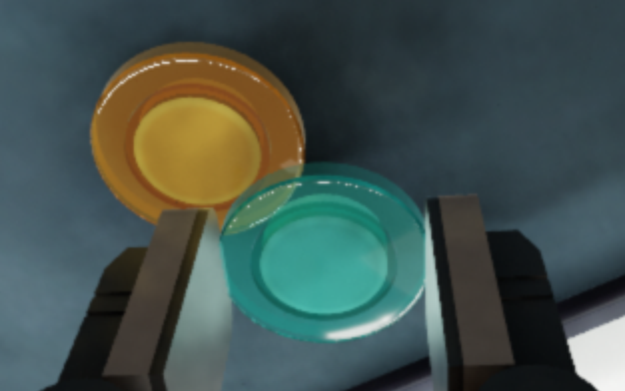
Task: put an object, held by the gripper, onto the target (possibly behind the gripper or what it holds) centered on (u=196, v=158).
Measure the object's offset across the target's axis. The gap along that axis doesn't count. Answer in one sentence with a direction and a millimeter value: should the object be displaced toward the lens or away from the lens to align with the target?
It should be displaced 9.4 mm toward the lens.
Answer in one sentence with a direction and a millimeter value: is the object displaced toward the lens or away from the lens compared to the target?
It is displaced 9.4 mm away from the lens.
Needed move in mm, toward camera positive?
9.4 mm
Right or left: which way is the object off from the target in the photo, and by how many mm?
Right, 19.6 mm
